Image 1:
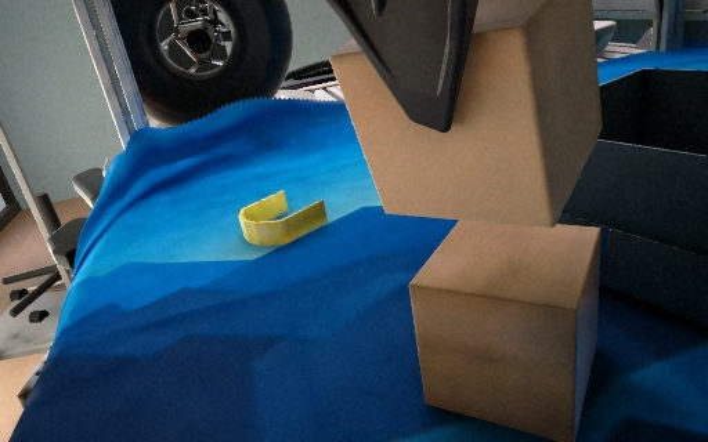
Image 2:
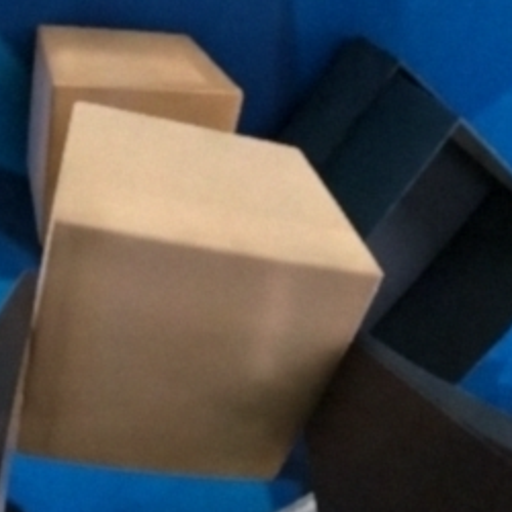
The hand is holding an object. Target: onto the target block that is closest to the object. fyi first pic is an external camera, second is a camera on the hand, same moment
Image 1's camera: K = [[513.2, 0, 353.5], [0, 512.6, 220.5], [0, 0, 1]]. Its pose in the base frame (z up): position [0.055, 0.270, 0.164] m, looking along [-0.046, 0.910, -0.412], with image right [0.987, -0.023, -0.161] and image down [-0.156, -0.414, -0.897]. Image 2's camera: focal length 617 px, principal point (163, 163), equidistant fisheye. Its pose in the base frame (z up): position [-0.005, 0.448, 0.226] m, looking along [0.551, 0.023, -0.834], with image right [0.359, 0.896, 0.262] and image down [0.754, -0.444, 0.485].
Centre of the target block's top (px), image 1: (508, 254)
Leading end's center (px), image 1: (493, 171)
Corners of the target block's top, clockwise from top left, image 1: (461, 215), (602, 226), (577, 311), (406, 284)
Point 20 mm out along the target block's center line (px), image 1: (506, 207)
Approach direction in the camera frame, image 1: [0.16, 0.90, 0.41]
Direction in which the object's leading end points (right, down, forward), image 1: [0.32, 0.79, 0.51]
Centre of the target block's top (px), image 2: (139, 172)
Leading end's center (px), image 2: (162, 226)
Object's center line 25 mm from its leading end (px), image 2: (170, 278)
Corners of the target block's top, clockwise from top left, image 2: (52, 82), (244, 92), (208, 244), (39, 248)
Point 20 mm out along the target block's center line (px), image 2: (154, 206)
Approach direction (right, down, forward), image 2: [-0.26, -0.49, 0.83]
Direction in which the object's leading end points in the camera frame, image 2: [-0.08, -0.40, 0.91]
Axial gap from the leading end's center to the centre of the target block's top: 3.50 cm
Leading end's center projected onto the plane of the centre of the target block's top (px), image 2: (133, 163)
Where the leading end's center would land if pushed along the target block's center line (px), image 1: (498, 256)
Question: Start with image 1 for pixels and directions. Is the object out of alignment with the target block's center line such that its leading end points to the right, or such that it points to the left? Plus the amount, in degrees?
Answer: 8° right
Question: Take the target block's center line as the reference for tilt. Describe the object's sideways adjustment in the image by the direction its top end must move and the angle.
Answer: Right, 8°
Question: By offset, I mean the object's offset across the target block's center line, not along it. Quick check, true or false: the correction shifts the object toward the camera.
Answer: False
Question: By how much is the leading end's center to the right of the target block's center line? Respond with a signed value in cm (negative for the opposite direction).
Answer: -0.39
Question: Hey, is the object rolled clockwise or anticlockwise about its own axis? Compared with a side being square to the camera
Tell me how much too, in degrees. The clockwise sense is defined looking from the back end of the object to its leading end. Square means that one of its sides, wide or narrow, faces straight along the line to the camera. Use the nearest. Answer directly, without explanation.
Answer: 27° clockwise
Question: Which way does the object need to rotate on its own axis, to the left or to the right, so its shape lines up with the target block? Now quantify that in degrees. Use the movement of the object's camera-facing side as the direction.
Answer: 6° right
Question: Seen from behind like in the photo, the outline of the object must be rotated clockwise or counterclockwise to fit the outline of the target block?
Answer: counterclockwise
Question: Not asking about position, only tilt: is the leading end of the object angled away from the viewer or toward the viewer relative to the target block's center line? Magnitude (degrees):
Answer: 10° away
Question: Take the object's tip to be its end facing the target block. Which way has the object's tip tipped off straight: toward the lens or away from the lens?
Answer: Away from the lens, by 10°.
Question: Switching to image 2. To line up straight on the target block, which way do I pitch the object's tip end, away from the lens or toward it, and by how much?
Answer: Toward the lens, 10°
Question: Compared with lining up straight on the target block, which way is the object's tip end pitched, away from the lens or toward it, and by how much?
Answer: Away from the lens, 10°
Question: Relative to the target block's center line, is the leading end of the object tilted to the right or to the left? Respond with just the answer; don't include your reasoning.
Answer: Right
